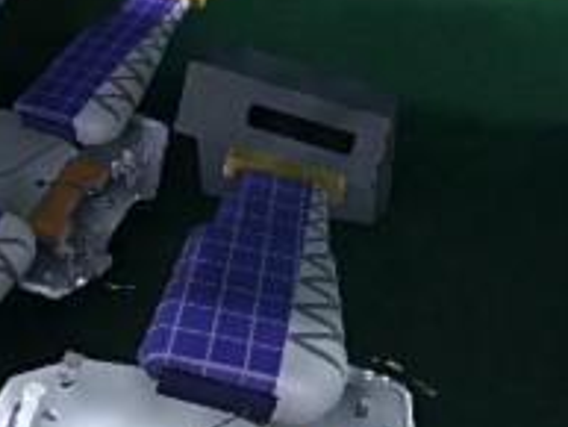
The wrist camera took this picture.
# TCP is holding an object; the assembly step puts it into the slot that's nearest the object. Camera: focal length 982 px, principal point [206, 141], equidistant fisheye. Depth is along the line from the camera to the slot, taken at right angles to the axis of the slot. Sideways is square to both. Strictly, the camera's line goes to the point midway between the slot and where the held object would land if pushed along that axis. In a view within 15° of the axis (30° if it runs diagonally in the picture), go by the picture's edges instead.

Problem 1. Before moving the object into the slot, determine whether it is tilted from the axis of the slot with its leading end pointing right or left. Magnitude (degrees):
7 degrees left

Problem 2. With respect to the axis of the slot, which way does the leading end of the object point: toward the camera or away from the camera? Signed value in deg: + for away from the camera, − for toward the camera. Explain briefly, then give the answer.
If it were straight, the object would be seen about 25° from end-on
It's seen about 28° from end-on
Its back end leans 28 - 25 = 3° away from the camera, so its leading end points toward the camera
So: -3

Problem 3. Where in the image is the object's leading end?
[285, 168]

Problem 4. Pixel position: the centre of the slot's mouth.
[300, 129]

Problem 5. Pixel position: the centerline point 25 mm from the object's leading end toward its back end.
[279, 204]

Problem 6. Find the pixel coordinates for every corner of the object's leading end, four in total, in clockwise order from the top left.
[231, 143], [344, 173], [338, 193], [226, 163]

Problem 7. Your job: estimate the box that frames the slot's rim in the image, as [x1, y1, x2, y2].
[244, 102, 357, 157]

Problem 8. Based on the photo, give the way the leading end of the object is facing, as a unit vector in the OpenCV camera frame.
[0.14, -0.44, 0.89]

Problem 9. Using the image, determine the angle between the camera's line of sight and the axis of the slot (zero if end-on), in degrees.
22

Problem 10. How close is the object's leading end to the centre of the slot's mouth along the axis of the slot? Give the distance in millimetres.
Unclear from this far: probably 27 to 65 mm. A closer look would settle it.

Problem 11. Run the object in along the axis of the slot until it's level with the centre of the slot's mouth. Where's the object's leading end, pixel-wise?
[300, 133]

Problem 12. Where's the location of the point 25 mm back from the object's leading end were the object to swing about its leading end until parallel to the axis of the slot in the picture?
[272, 198]

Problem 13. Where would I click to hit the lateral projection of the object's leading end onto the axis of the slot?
[285, 164]
